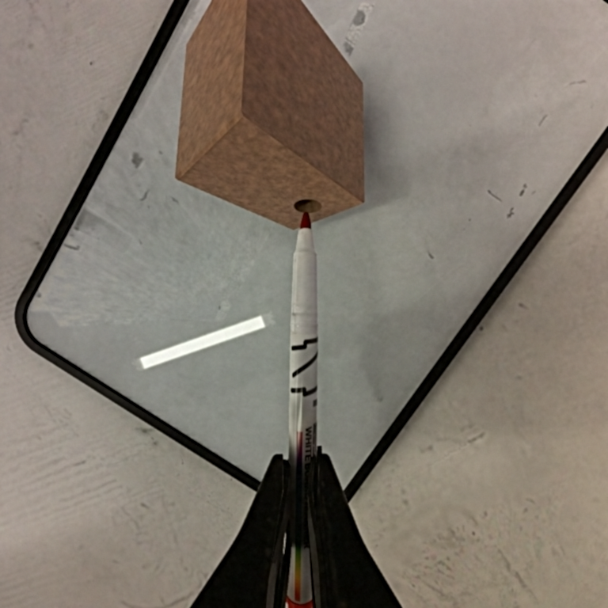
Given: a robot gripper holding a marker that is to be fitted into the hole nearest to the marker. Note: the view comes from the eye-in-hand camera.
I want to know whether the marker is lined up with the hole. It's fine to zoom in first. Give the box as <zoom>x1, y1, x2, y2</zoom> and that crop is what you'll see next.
<zoom>240, 180, 370, 310</zoom>
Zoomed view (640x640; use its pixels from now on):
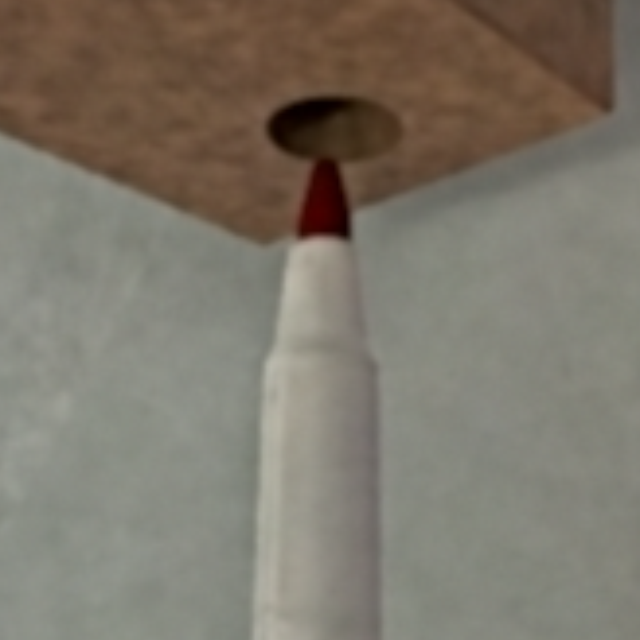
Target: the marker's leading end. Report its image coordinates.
(325, 160)
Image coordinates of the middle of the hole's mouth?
(334, 131)
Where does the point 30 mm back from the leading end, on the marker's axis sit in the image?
(320, 586)
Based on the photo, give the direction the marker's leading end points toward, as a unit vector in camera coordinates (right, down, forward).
[0.01, -1.00, 0.06]
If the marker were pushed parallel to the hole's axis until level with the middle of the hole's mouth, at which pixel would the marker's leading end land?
(326, 131)
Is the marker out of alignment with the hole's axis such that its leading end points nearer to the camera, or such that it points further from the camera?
nearer
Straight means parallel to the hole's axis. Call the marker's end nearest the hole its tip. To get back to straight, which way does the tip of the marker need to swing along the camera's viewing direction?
Away from the camera
